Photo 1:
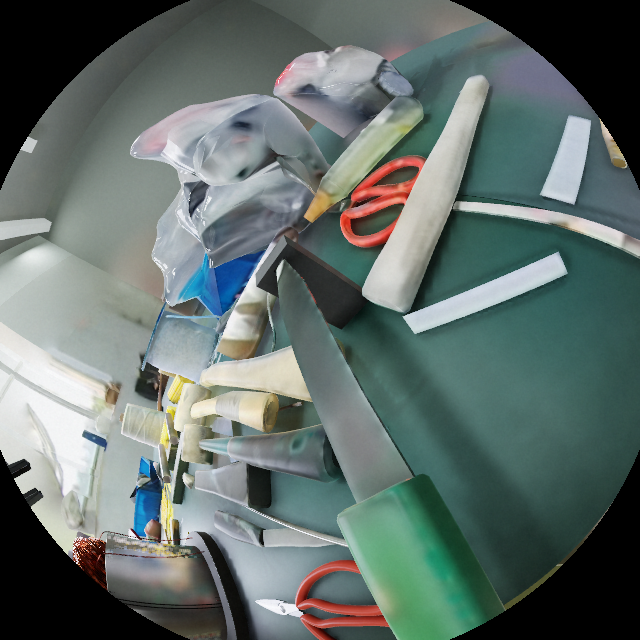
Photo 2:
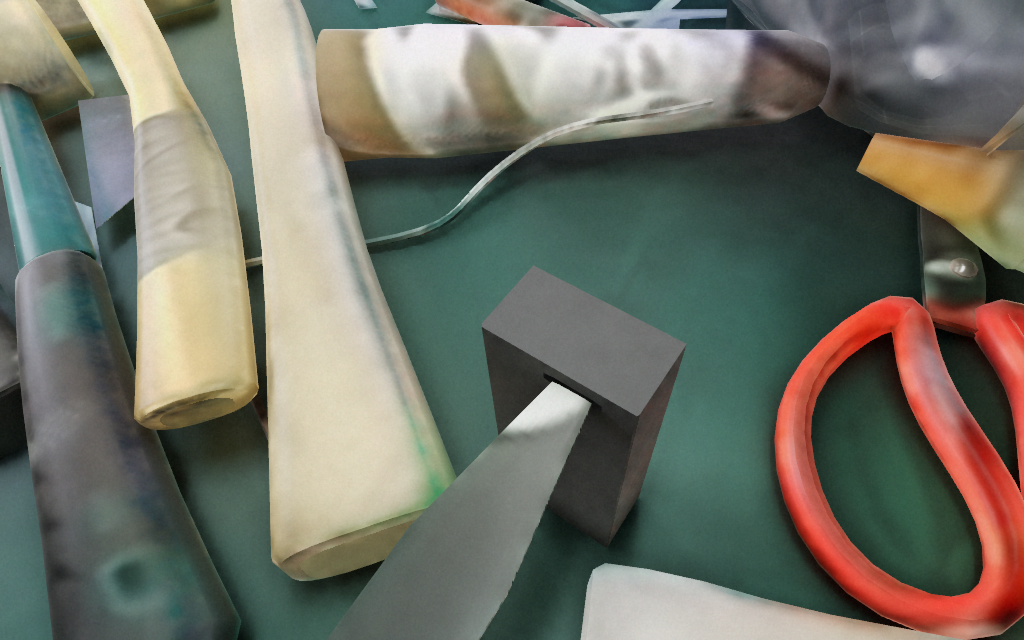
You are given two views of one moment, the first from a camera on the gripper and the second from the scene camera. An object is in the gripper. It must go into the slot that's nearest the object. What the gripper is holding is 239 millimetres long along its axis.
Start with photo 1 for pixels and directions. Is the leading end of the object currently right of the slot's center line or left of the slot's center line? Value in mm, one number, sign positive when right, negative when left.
0
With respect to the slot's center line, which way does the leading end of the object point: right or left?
left
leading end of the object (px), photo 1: (280, 264)
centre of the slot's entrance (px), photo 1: (280, 264)
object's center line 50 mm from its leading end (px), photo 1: (304, 313)
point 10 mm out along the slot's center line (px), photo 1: (282, 272)
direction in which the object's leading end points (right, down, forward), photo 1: [-0.33, -0.59, 0.74]
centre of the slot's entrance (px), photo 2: (571, 392)
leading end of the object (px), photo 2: (571, 392)
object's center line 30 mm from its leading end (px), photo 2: (478, 542)
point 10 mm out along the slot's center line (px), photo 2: (540, 435)
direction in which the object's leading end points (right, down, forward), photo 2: [0.53, -0.74, 0.42]
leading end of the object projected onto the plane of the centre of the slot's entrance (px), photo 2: (571, 392)
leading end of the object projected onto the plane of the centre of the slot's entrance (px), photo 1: (280, 264)
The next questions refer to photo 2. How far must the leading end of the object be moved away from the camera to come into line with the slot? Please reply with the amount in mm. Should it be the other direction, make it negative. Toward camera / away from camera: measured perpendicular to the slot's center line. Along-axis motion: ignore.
0
